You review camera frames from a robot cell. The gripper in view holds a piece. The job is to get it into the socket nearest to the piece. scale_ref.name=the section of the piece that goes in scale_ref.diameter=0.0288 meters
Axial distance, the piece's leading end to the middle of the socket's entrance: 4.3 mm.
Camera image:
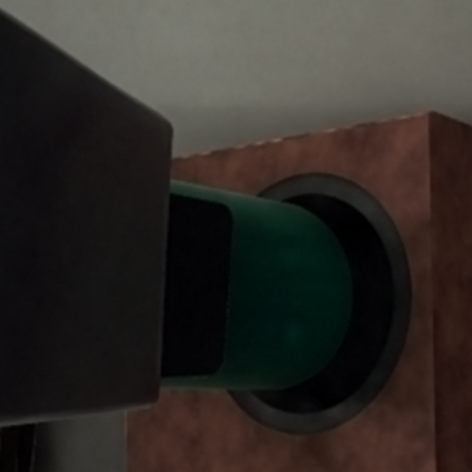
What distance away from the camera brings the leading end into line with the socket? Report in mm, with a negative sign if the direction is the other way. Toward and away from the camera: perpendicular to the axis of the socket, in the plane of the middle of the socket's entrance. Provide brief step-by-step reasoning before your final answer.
Leading end at [273, 296], socket at [304, 303]
Gap along the axis ≈ 4.3 mm
Pushed straight in, it lands at [291, 299]
Its miss has a component of 13.1 px away from the camera
Scale that way ≈ 5.0 px/mm
Offset = 13.1 / 5.0 = 2.6 mm
Final answer: -2.6

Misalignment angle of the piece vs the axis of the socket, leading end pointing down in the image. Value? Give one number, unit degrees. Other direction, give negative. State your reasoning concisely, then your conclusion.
Leading end at [273, 296]
10 mm back along its center line: [235, 292]
If it were straight, that would be at [230, 289]
The difference has a component of 2.1 px down in the image
At about 6.75 px/mm, that's 2.1 / 6.75 = 0.3 mm
Its rear end leans asin(0.3 / 10) = 2° that way, so its leading end points up in the image
Final answer: -2

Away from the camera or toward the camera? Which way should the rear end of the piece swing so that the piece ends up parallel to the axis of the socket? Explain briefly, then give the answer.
If it were straight, the piece would be seen about 41° from end-on
It's seen about 34° from end-on
Its rear end leans 41 - 34 = 7° toward the camera, so its leading end points away from the camera
Final answer: away

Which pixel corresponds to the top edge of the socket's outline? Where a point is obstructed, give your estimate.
[321, 193]

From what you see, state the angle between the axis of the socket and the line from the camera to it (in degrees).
39

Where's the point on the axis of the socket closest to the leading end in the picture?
[286, 300]

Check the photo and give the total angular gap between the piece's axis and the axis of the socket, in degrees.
7
